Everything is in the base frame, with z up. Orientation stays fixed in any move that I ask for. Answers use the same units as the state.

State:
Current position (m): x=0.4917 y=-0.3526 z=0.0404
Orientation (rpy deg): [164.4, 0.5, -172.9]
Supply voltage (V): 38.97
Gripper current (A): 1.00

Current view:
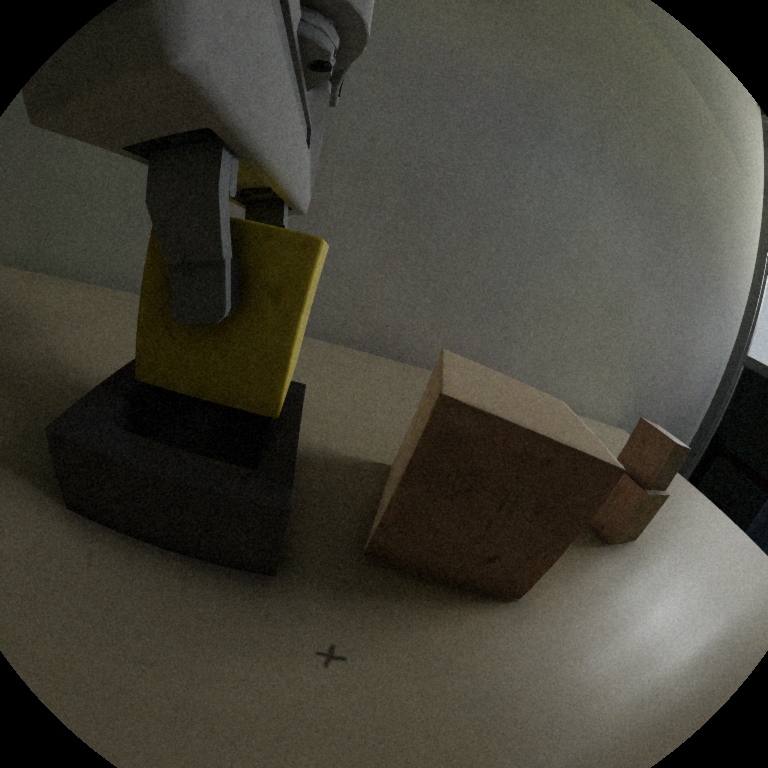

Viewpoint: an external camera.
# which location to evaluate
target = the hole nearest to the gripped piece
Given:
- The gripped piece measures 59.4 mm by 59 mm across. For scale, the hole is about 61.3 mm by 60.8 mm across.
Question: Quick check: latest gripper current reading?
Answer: 1.00 A
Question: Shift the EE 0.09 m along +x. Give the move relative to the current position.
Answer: x=0.0900 y=0.0000 z=0.0000
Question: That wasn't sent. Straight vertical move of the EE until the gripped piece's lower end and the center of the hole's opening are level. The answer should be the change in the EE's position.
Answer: x=0.0000 y=0.0000 z=-0.0095
